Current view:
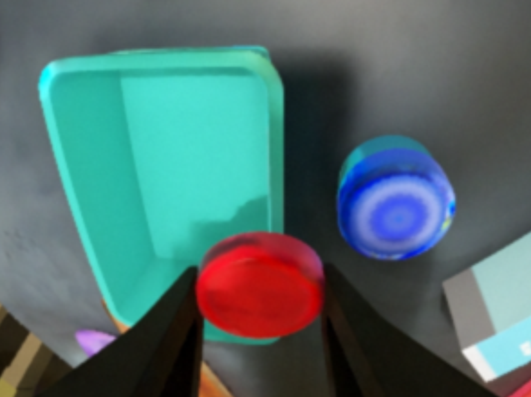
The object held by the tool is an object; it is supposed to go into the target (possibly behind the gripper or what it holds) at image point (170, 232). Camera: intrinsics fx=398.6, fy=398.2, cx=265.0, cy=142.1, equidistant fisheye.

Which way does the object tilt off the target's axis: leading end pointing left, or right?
left
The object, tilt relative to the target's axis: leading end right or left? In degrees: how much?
left, 7 degrees
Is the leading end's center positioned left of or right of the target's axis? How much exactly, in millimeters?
right, 29.1 mm
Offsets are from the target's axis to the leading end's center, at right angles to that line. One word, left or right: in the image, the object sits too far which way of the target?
right
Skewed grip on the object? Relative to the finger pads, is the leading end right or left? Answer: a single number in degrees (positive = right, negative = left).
0
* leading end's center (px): (260, 277)
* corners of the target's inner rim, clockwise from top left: (44, 72), (267, 66), (273, 340), (120, 321)
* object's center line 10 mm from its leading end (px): (260, 304)
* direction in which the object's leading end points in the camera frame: [-0.02, -0.46, 0.89]
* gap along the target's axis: 8.6 mm
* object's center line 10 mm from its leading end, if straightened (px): (256, 303)
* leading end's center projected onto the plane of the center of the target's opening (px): (263, 257)
